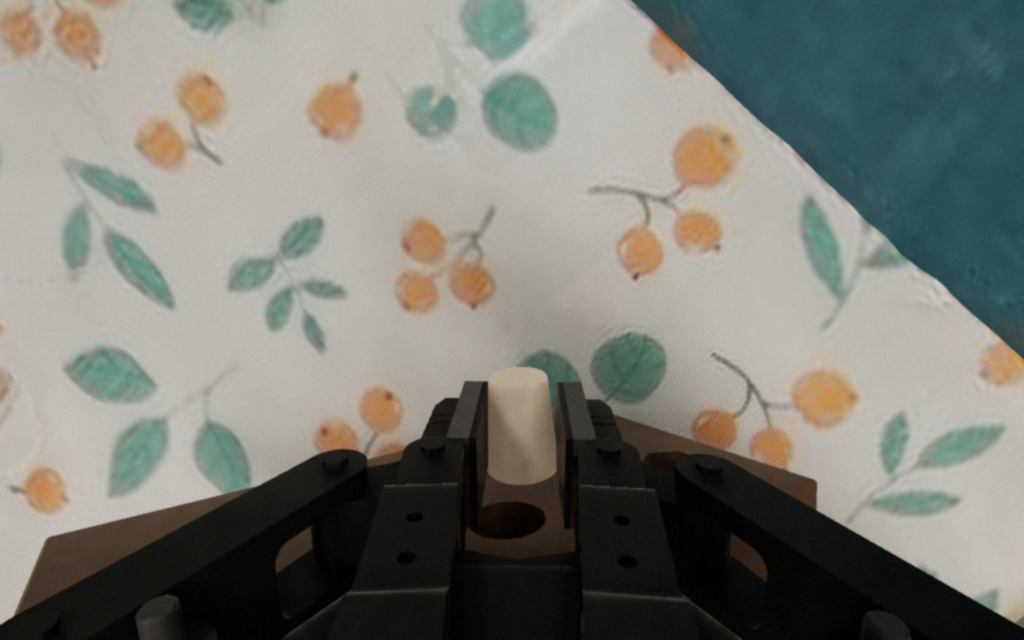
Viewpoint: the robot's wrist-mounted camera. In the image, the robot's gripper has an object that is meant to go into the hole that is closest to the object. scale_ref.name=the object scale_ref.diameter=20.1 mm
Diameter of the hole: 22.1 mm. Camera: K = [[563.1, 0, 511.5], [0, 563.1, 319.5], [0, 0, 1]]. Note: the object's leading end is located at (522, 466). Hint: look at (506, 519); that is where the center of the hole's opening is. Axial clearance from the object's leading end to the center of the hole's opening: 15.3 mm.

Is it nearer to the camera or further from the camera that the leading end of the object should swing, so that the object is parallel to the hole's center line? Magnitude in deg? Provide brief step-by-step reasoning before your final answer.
If it were straight, the object would be seen about 68° from end-on
It's seen about 61° from end-on
Its rear end leans 68 - 61 = 7° nearer to the camera, so its leading end points further from the camera
So: Nearer, 7°
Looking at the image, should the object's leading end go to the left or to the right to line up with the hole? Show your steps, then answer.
Leading end at (522, 466), hole at (506, 519)
Gap along the axis ≈ 15.3 mm
Pushed straight in, it lands at (525, 518)
Its miss has a component of 18.5 px to the right
Scale that way ≈ 3.54 px/mm
Offset = 18.5 / 3.54 = 5.2 mm
So: Left
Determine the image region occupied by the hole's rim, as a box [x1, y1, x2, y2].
[467, 501, 545, 539]
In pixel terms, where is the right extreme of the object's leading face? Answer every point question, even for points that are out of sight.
(558, 464)
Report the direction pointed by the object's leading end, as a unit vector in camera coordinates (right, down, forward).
[0.05, 0.97, 0.26]
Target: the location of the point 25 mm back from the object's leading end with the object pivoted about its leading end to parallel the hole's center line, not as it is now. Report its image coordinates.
(518, 378)
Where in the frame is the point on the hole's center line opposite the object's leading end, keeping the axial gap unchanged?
(503, 467)
